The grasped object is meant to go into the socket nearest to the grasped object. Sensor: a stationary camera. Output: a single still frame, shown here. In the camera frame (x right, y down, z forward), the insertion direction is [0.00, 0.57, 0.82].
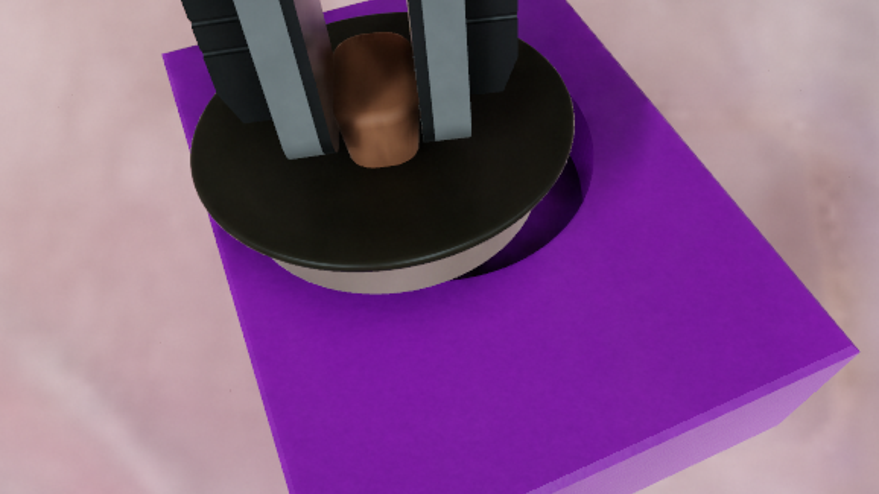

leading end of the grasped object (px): (392,178)
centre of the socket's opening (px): (431,143)
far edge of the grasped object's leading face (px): (390,88)
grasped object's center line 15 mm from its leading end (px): (379,109)
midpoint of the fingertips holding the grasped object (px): (370,71)
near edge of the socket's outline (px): (442,281)
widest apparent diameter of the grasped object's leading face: 293 px
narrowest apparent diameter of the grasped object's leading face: 205 px
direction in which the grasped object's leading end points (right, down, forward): [0.07, 0.65, 0.76]
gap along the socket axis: 4.9 mm
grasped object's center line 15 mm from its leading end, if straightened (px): (386,116)
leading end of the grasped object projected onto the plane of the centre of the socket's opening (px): (394,195)

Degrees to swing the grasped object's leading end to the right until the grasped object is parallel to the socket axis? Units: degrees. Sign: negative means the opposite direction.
-4

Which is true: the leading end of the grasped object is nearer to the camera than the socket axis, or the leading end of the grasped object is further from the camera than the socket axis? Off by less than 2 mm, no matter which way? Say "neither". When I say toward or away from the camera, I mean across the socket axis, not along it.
nearer

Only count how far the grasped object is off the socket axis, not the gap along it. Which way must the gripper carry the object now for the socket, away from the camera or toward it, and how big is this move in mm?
Away from the camera, 12.1 mm.

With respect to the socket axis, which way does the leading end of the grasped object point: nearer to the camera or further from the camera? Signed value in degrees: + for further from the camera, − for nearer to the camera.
-6

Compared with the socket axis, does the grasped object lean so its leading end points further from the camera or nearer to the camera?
nearer

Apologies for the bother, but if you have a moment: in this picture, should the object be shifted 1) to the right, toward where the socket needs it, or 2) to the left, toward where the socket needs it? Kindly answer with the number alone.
1
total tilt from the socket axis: 7°
